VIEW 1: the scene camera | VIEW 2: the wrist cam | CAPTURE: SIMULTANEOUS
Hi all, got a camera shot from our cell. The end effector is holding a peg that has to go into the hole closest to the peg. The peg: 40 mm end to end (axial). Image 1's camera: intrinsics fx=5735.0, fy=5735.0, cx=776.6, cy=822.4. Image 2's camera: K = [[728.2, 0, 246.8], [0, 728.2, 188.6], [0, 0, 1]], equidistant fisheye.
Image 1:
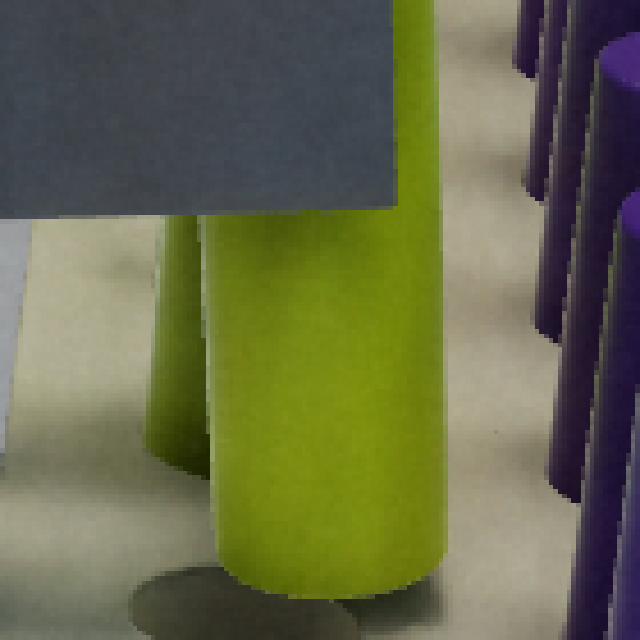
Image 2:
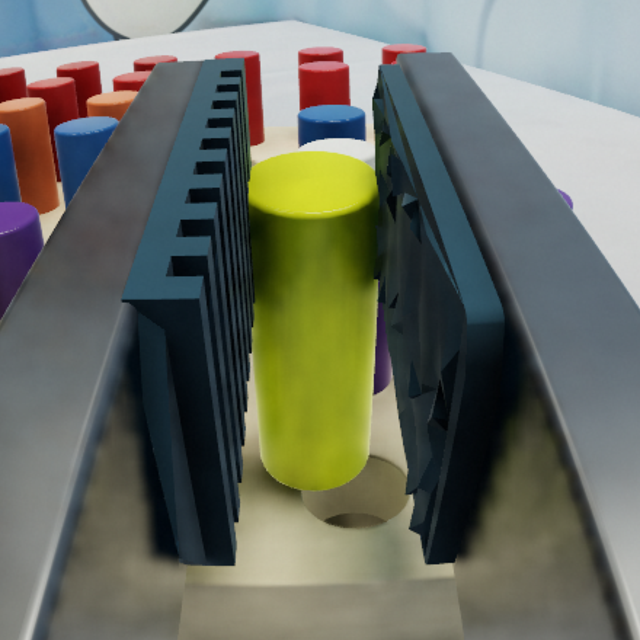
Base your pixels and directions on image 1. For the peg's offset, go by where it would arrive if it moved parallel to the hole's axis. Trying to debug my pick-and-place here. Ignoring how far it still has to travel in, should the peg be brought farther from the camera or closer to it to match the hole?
Closer

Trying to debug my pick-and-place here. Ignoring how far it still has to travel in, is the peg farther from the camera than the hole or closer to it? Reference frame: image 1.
Farther

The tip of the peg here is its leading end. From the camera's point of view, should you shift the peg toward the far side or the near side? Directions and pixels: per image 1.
The near side

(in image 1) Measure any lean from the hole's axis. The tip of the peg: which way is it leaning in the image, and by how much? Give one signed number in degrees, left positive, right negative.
-7°

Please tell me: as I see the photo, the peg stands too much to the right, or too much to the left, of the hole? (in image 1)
Too much to the right

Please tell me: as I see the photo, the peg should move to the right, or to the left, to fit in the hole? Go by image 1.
To the left

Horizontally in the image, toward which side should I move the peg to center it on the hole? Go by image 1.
The left.
